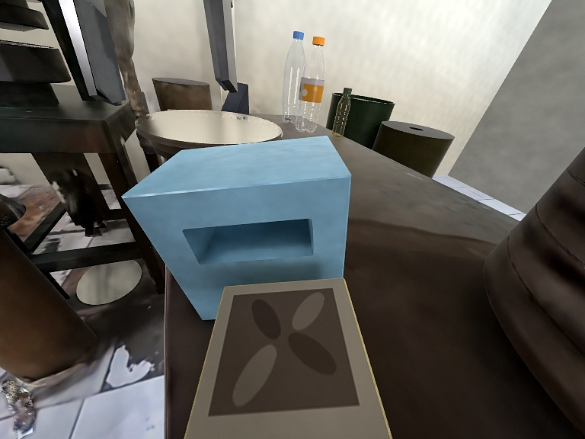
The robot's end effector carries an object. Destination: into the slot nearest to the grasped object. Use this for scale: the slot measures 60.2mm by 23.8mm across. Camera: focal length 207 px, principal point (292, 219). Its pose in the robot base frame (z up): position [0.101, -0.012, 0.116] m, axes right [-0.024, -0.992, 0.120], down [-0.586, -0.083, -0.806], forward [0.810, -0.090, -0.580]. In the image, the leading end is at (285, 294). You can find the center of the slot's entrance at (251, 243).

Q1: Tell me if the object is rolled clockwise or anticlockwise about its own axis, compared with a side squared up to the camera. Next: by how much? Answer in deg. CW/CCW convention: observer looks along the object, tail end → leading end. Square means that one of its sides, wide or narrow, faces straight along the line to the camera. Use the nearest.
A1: 4° anticlockwise

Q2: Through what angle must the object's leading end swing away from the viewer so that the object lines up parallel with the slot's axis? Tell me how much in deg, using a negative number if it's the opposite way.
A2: 0

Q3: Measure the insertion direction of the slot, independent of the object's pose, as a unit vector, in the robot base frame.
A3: [1.00, 0.00, 0.00]

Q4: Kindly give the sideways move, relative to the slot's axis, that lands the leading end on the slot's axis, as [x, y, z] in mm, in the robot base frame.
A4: [0.0, 18.9, 20.6]

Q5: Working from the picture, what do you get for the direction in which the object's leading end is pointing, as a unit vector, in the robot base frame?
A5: [1.00, 0.02, 0.00]

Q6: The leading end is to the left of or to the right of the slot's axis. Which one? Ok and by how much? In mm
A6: 19.0 mm right

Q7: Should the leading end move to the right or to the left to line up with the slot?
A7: Left

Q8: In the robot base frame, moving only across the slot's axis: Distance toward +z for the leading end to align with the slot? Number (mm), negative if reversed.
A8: 20.6

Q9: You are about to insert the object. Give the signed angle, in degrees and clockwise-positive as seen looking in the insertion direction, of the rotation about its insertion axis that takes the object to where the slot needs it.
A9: -2°

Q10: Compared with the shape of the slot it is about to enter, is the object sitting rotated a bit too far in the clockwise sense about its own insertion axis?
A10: Yes

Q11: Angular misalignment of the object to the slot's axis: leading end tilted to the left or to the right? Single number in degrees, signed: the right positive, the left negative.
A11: -1

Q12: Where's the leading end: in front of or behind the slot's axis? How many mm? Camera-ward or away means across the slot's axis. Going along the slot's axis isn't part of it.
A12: 20.6 mm behind

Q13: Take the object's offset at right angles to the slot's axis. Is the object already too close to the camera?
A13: No

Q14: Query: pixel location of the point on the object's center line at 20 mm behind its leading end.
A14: (286, 335)

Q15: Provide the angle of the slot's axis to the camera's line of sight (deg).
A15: 43

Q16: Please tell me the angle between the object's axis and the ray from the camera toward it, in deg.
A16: 56

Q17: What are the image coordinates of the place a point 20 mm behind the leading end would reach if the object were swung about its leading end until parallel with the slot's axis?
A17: (285, 335)

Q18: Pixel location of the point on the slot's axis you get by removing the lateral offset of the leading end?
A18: (247, 263)

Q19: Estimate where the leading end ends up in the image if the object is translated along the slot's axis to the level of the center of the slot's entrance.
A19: (285, 273)
